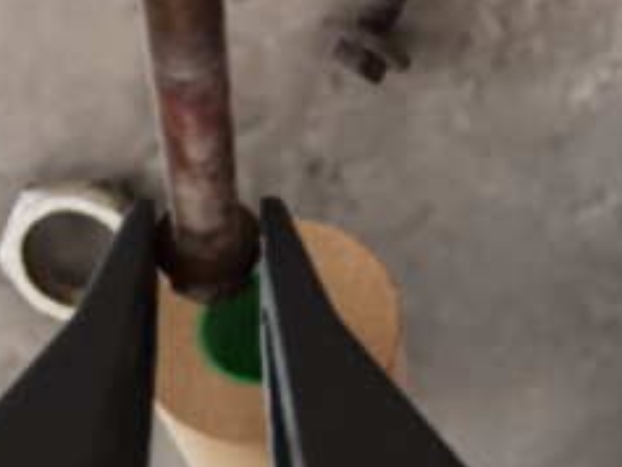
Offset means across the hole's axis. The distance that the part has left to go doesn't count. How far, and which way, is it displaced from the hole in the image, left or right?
5.8 mm left
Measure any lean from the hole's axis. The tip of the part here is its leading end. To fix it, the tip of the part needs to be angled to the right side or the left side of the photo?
It needs to be angled to the right side.
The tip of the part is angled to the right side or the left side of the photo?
It is angled to the left side.
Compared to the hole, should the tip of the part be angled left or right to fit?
Right.
